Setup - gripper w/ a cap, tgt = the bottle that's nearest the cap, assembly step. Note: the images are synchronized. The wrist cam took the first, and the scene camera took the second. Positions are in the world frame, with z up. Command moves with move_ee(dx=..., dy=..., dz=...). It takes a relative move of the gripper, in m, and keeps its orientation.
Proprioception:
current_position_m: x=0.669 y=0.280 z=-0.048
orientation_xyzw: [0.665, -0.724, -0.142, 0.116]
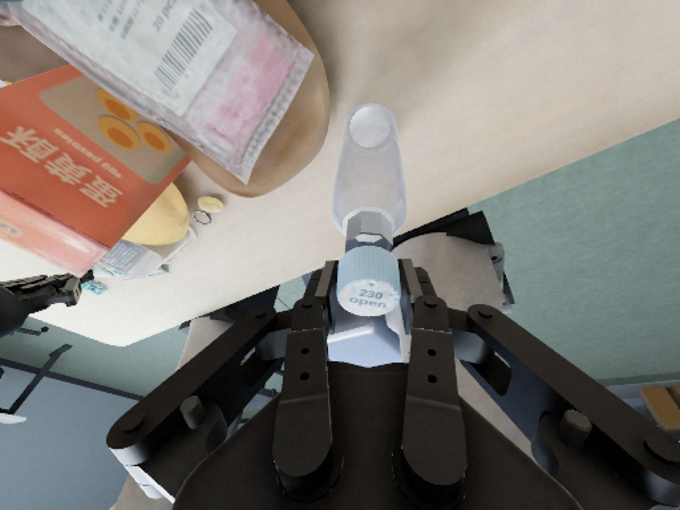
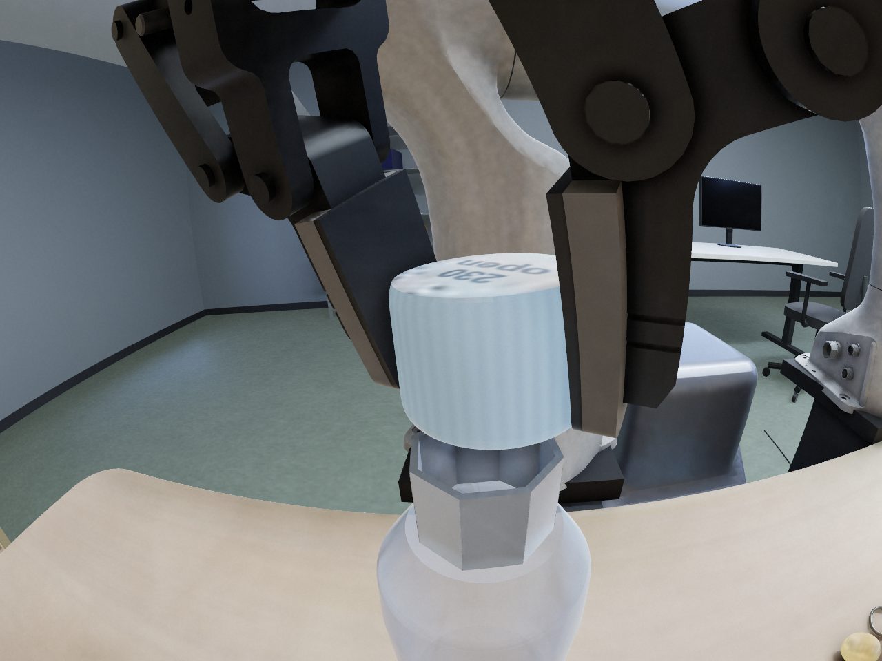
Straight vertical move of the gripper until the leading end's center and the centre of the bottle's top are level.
move_ee(dx=0.000, dy=0.000, dz=-0.009)
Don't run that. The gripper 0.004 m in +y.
move_ee(dx=0.000, dy=0.004, dz=0.000)
